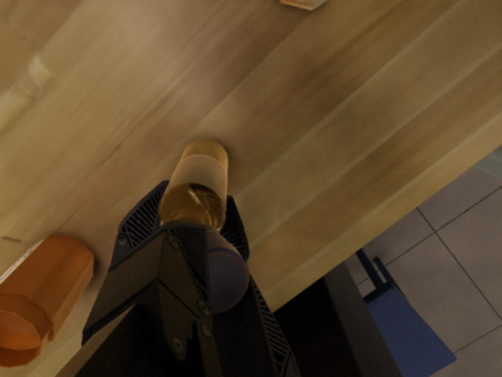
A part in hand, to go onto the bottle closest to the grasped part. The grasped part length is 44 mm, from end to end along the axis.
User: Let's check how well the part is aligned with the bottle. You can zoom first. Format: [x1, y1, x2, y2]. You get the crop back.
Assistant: [120, 150, 280, 310]
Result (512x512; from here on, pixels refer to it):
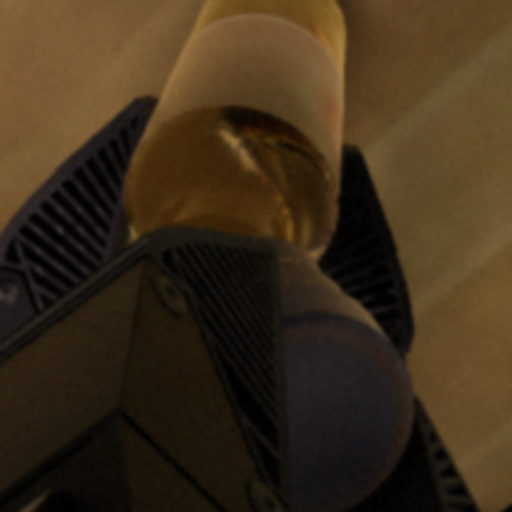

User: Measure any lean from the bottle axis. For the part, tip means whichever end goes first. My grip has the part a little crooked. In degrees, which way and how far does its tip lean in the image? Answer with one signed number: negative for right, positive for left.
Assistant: 12°

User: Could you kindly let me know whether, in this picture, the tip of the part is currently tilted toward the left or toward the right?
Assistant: The tip is tilted toward the left.

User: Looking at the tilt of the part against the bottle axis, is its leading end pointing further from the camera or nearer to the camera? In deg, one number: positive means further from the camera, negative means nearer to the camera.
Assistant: 12

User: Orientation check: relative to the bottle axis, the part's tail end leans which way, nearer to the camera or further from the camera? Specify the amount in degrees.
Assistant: 12° nearer
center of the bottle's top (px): (215, 273)
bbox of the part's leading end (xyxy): [179, 234, 325, 374]
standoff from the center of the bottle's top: 9.9 mm
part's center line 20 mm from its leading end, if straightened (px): (242, 371)
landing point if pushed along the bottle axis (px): (258, 276)
